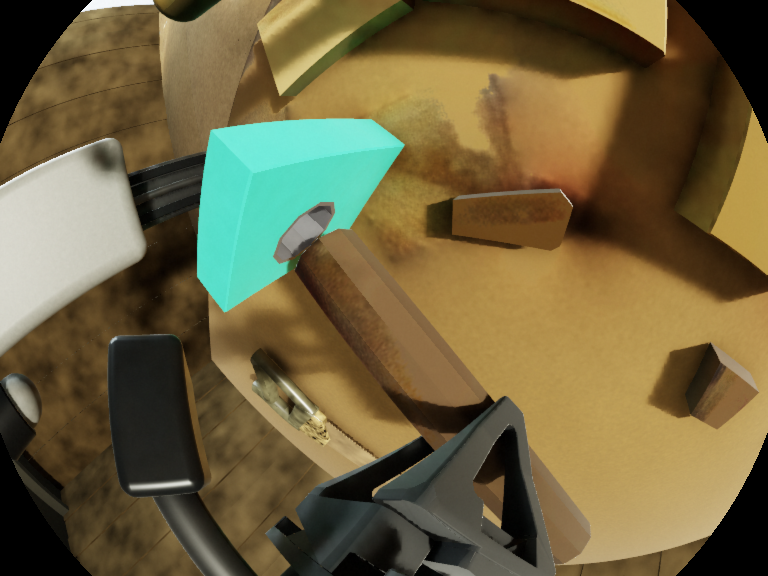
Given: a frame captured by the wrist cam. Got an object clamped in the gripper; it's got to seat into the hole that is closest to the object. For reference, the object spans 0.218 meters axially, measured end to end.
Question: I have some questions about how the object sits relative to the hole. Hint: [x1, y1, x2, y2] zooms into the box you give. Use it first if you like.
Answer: [210, 120, 530, 440]
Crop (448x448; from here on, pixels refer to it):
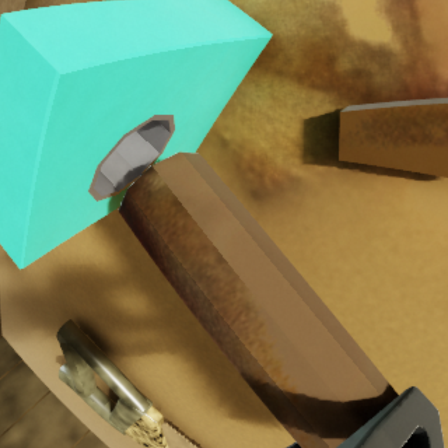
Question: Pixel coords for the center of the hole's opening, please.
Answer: [133, 158]
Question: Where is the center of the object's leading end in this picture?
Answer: [160, 186]
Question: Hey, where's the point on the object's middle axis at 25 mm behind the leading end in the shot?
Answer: [202, 240]
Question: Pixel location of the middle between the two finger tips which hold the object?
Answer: [381, 416]
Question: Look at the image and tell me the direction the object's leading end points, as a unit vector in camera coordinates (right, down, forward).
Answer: [-0.62, -0.76, 0.21]
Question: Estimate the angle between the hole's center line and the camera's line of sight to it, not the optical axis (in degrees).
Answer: 69
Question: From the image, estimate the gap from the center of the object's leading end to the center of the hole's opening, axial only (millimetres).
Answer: 14.3
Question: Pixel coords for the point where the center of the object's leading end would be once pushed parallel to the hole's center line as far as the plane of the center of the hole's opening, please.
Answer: [134, 160]
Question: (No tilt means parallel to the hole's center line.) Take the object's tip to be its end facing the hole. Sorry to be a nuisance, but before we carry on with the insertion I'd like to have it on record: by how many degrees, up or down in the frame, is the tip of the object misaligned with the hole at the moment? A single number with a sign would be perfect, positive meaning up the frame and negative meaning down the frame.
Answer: +7°
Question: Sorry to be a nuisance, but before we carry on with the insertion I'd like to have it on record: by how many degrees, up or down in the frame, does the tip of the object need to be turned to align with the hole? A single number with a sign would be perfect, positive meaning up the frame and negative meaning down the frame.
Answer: -7°
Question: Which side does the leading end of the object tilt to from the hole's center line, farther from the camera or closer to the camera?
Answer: farther
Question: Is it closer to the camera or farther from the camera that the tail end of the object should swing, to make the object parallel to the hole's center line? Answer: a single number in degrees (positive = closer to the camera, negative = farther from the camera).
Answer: -10
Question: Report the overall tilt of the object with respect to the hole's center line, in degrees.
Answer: 12
